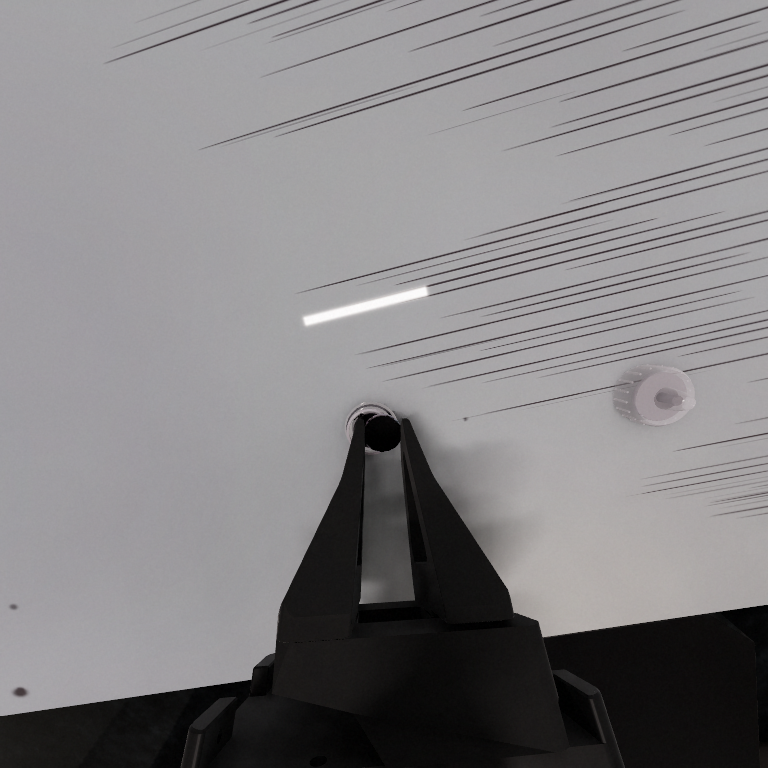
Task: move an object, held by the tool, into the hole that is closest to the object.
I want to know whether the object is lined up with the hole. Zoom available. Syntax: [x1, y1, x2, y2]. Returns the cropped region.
[310, 380, 420, 490]
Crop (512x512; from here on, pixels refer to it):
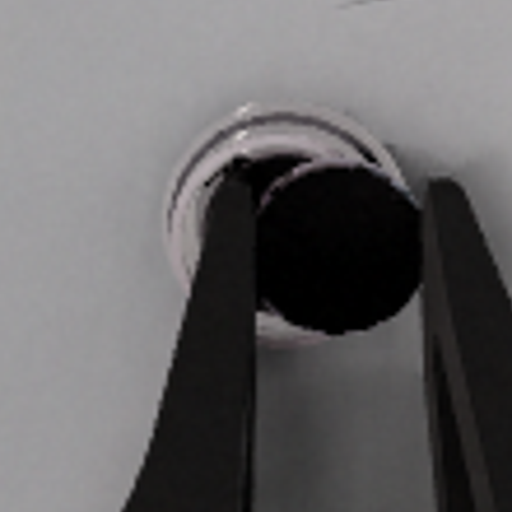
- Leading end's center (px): (336, 241)
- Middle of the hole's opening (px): (280, 242)
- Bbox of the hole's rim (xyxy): [183, 148, 378, 336]
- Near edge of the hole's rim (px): (300, 149)
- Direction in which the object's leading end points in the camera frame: [-0.06, -0.19, 0.98]
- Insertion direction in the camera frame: [0.04, -0.16, 0.99]
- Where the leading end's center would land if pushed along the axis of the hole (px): (337, 233)
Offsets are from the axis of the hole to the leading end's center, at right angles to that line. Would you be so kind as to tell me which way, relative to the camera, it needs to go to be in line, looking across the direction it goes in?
Away from the camera
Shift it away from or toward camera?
Away
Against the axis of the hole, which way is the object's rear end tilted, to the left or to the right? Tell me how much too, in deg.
6 degrees right
